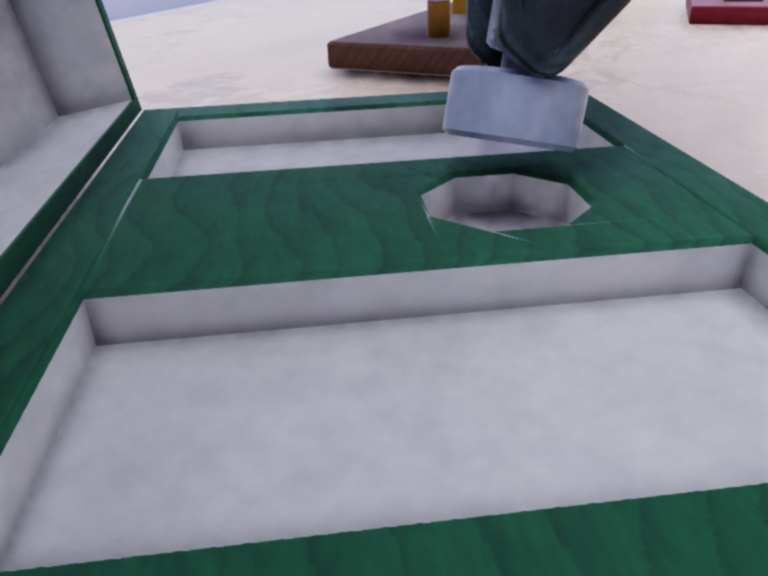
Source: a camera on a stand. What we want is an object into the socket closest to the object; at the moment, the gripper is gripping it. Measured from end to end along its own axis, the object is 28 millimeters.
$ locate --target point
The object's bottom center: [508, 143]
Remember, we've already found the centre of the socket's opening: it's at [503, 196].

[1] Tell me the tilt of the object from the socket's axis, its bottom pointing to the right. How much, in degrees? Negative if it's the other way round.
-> -7
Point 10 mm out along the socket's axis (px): [506, 142]
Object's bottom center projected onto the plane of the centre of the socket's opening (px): [506, 176]
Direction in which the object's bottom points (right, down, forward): [-0.14, 0.96, 0.22]
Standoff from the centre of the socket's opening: 7 mm
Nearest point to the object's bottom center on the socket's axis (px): [505, 161]
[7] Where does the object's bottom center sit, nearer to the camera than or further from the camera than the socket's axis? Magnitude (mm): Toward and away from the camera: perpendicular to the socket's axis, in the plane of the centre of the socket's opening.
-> 11 mm further
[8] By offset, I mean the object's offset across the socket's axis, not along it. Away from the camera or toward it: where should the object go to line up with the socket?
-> Toward it
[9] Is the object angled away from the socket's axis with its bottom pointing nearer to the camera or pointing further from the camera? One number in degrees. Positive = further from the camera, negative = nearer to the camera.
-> -17
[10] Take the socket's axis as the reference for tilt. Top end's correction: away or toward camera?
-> toward
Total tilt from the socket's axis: 18°
